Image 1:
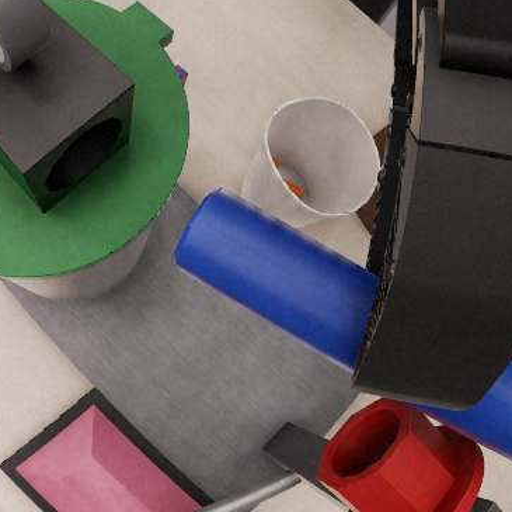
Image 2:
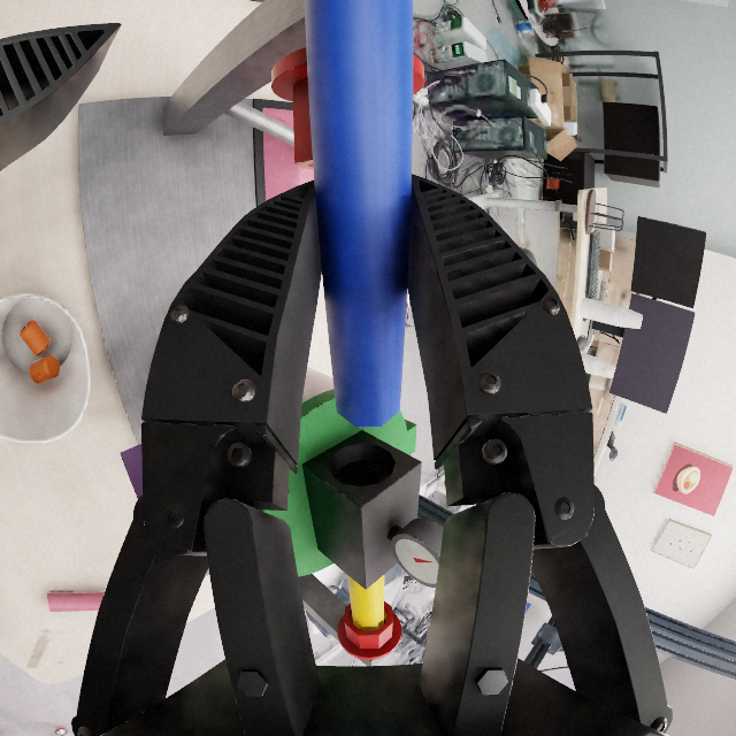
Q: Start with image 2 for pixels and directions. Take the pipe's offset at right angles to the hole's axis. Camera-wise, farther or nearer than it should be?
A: Nearer
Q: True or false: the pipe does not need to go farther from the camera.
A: False
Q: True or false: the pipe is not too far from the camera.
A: True
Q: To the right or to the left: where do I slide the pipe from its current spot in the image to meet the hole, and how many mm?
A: To the left, 3.4 mm
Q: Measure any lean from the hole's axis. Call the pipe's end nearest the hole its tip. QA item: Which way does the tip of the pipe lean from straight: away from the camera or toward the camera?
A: The tip leans 16° away from the camera.
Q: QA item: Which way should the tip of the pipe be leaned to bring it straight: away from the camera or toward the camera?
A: The tip should be leaned 16° toward the camera.
